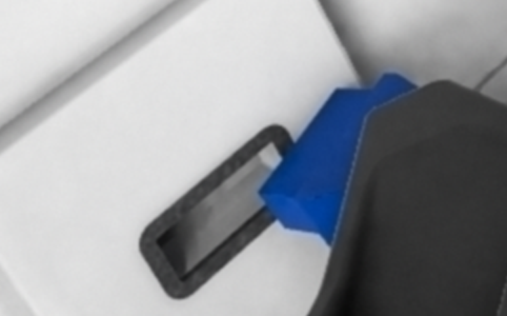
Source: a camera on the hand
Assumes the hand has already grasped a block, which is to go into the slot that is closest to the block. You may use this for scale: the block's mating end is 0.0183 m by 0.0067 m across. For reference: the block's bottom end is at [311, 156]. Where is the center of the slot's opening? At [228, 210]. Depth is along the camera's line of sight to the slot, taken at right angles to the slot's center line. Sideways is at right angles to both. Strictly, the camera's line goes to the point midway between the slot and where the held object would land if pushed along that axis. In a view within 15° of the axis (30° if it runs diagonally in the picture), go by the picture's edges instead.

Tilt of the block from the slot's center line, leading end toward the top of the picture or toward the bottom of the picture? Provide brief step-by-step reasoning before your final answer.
Leading end at [311, 156]
10 mm back along its center line: [362, 160]
If it were straight, that would be at [351, 178]
The difference has a component of 20.9 px toward the top of the picture
At about 8.29 px/mm, that's 20.9 / 8.29 = 2.5 mm
Its rear end leans asin(2.5 / 10) = 14° that way, so its leading end points toward the bottom of the picture
Answer: Down
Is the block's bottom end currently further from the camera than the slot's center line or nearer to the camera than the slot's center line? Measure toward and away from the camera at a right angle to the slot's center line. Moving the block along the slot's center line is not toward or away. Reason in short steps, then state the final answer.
Leading end at [311, 156], slot at [228, 210]
Gap along the axis ≈ 2.9 mm
Pushed straight in, it lands at [300, 150]
Its miss has a component of 31.8 px further from the camera
Scale that way ≈ 6.38 px/mm
Offset = 31.8 / 6.38 = 5.0 mm
Answer: Further
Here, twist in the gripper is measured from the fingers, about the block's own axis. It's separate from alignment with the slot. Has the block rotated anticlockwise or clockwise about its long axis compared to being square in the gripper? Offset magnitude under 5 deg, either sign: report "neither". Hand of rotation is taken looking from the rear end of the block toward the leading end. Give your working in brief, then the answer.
Across its leading end, its midline runs from [271, 211] to [349, 105]
Square in the fingers, that would run from [278, 218] to [343, 98]
So it's rolled about 9° clockwise
Answer: Clockwise
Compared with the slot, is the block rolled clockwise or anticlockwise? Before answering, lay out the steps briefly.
Across its leading end, its midline runs from [271, 211] to [349, 105]
Matched to the slot, that would run from [267, 206] to [352, 110]
So it's rolled about 5° anticlockwise
Answer: Anticlockwise
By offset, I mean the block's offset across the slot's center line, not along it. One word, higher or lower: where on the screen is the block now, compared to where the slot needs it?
higher
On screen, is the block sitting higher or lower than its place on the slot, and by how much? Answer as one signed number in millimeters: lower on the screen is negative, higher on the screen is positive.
+11.1 mm
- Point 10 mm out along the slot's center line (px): [265, 235]
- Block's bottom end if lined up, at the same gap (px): [239, 217]
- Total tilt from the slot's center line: 15 deg
